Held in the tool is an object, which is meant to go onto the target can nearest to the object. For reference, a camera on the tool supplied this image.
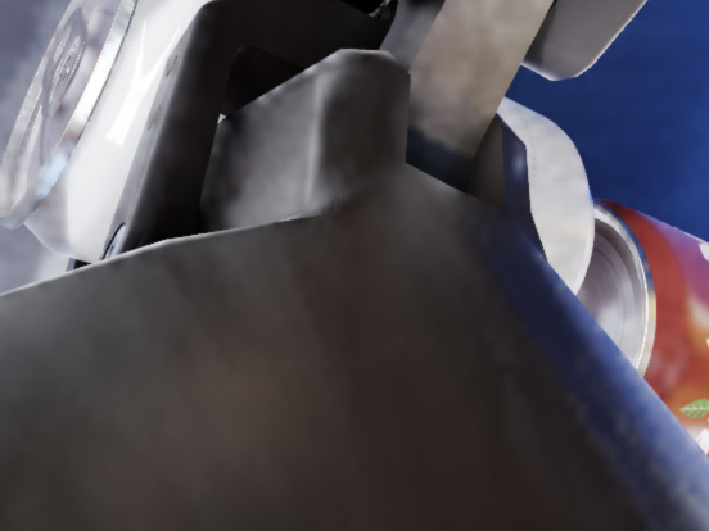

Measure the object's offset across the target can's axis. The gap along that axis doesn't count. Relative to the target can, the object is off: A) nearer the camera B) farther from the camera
B
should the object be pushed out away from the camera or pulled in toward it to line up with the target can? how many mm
pulled in toward the camera, 10.0 mm
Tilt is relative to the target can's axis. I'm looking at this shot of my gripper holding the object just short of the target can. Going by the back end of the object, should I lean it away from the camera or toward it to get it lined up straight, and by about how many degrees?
Toward the camera, 5°
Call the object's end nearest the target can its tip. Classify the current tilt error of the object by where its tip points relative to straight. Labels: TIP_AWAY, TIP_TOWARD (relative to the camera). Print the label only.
TIP_TOWARD
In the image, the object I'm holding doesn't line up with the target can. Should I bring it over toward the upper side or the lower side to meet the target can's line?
lower
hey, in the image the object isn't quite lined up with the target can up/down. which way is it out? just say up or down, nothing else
up
